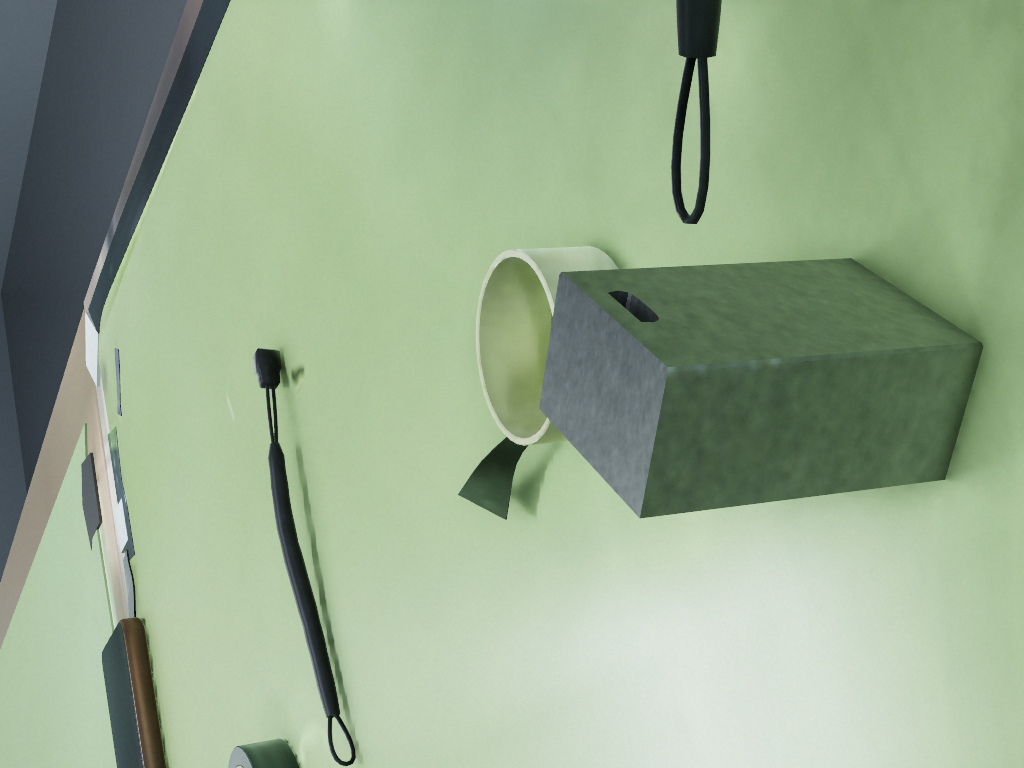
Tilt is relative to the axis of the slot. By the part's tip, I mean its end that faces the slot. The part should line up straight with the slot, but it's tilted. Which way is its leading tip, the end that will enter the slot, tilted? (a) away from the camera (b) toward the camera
a

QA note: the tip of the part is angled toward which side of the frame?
Right

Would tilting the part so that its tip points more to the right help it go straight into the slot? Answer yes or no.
no

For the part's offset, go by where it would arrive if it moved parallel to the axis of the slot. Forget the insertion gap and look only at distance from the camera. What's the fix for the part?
Move it toward the camera.

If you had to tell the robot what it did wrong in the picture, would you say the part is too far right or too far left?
I'd say it's too far right.

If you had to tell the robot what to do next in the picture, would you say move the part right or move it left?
I'd say move it left.
